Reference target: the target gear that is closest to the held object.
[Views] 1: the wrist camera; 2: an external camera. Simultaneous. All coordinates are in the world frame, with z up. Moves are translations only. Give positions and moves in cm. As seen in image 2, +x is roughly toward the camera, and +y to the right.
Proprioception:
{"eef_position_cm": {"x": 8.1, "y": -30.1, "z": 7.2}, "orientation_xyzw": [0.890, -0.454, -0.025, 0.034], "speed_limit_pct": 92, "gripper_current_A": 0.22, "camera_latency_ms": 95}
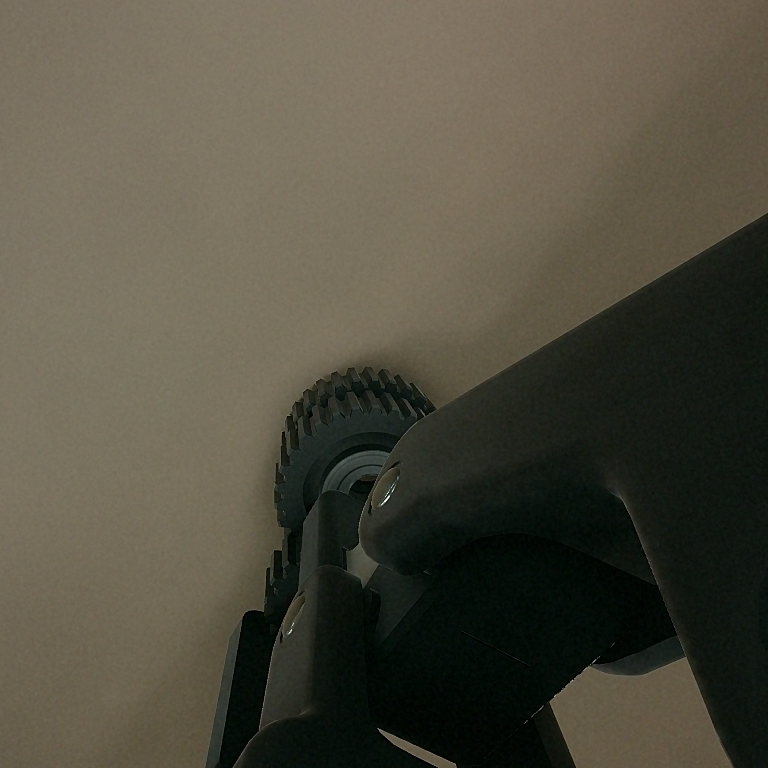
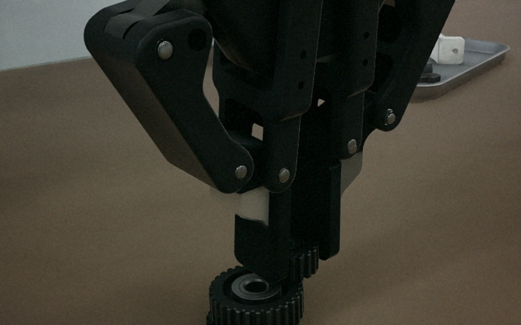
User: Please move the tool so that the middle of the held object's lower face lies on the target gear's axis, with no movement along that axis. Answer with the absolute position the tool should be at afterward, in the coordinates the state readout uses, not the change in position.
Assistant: {"x": 9.1, "y": -31.3, "z": 7.2}
